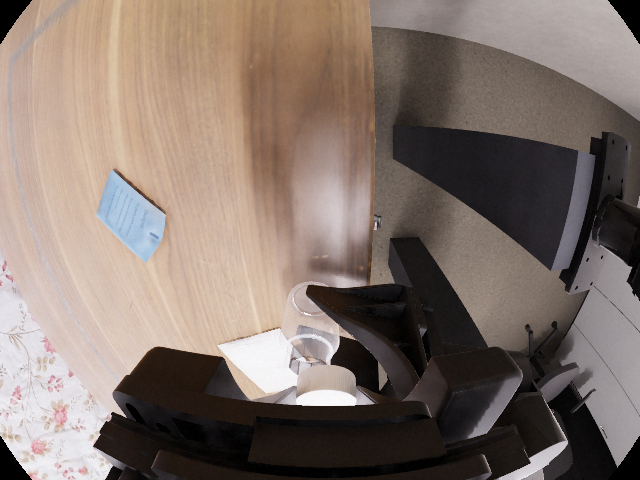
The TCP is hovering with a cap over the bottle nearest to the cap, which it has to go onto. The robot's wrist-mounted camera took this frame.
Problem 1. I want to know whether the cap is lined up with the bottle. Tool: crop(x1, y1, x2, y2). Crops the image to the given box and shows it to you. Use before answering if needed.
crop(260, 310, 380, 430)
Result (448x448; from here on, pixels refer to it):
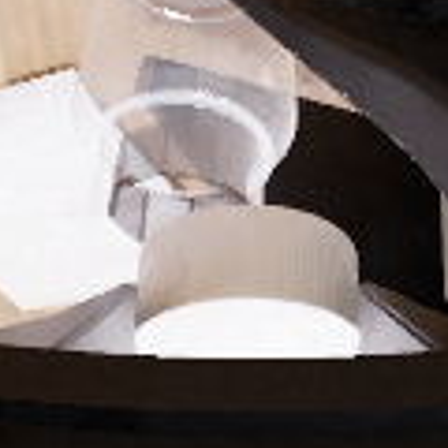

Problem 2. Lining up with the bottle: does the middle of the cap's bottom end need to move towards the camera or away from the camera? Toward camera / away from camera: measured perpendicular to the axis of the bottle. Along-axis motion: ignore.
Away

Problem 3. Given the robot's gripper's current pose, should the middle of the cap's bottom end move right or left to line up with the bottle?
Left

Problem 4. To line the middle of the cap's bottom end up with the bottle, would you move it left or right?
Left

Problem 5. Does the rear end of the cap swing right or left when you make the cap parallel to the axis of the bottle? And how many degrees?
1° left

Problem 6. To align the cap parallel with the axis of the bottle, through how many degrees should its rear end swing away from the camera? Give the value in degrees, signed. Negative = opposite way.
-2

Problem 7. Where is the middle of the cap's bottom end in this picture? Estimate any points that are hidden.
(247, 263)

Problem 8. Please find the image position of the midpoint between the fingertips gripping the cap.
(240, 304)

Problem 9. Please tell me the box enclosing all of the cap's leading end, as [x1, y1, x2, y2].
[138, 203, 355, 313]

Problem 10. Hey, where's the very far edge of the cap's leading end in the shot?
(241, 313)

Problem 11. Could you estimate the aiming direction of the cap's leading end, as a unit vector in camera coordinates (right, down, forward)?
[0.02, -0.45, 0.89]

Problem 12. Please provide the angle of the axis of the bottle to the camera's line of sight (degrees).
54

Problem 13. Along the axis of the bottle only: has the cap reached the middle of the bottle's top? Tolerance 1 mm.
No

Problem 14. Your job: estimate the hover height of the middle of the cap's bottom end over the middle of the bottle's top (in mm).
14.4

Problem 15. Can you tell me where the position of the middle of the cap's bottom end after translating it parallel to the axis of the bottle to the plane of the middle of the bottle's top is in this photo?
(249, 199)

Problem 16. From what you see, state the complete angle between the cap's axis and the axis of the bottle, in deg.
2
